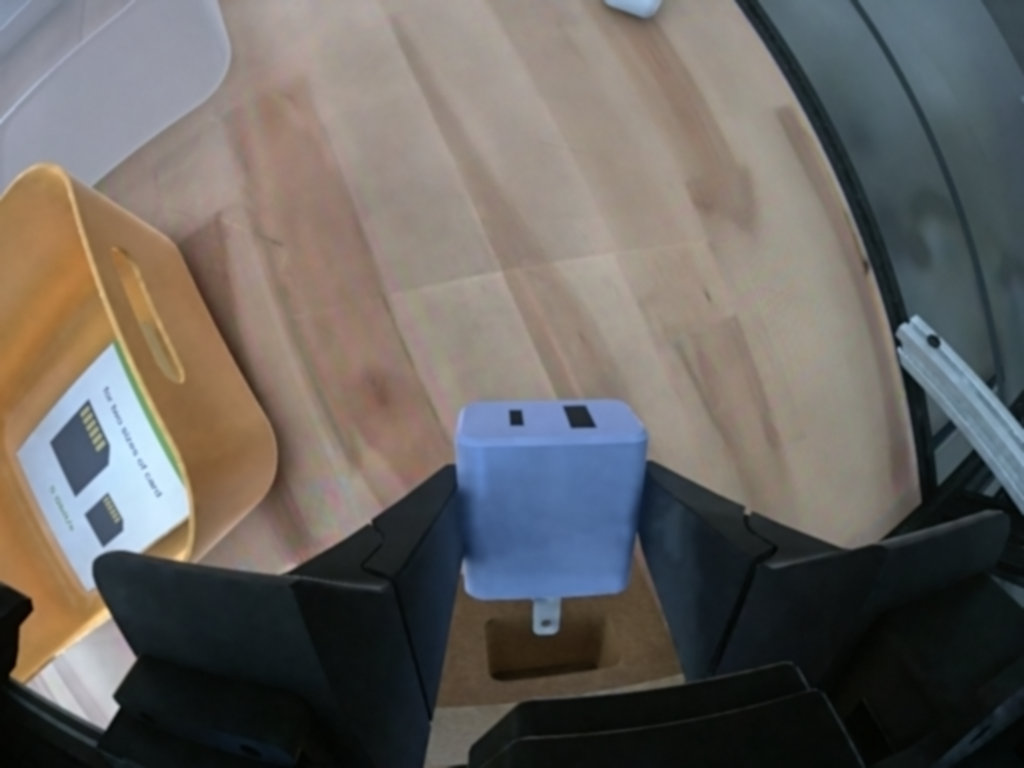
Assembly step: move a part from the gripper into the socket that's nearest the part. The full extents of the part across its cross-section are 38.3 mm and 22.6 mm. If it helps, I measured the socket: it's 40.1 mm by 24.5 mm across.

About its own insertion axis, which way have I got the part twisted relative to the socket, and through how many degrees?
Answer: Clockwise, through 4 degrees.
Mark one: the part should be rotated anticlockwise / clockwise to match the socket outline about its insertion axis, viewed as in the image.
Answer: anticlockwise
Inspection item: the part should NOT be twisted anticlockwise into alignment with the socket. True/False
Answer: False
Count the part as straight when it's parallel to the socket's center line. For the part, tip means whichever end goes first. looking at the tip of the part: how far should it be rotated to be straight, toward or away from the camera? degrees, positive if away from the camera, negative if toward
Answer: +7°
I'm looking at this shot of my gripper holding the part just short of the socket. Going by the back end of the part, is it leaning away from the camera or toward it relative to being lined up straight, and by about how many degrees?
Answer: Away from the camera, 7°
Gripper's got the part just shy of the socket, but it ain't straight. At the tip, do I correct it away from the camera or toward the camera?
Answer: Away
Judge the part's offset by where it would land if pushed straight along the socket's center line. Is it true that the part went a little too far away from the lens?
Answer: No
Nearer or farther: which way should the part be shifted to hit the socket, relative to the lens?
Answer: Farther
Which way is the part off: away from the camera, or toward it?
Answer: toward
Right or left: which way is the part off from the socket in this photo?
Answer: It's off to the left.
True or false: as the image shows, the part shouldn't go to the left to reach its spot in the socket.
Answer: True
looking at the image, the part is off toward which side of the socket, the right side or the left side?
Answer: the left side
